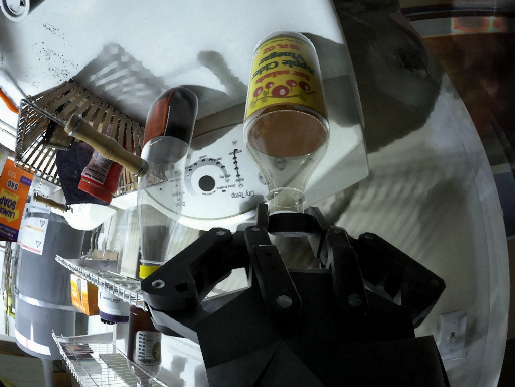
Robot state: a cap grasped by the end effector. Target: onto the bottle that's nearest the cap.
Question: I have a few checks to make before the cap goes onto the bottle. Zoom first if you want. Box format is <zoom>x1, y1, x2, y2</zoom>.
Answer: <zoom>250, 190, 360, 300</zoom>
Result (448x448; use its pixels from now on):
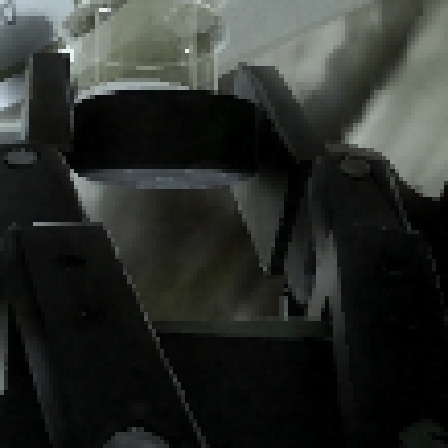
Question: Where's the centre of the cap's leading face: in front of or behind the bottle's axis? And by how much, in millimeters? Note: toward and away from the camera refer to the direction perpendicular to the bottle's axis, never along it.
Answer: Can't tell exactly from this view: somewhere between 12.0 mm in front and 1.0 mm in front. A closer look or another angle would help.
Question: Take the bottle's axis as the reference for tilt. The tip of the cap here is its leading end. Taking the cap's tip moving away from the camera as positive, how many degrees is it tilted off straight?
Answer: -4°
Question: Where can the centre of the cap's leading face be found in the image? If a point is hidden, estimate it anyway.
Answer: [166, 107]
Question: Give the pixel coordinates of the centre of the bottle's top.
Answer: [143, 102]
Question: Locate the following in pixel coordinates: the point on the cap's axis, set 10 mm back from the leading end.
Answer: [165, 168]
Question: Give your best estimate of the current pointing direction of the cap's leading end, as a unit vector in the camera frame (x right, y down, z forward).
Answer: [0.05, -0.95, 0.29]
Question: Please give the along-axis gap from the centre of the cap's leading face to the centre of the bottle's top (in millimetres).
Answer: 1.5
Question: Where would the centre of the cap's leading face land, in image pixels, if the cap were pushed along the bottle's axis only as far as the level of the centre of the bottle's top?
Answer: [166, 98]
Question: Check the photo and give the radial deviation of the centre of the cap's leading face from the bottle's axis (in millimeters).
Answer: 4.6
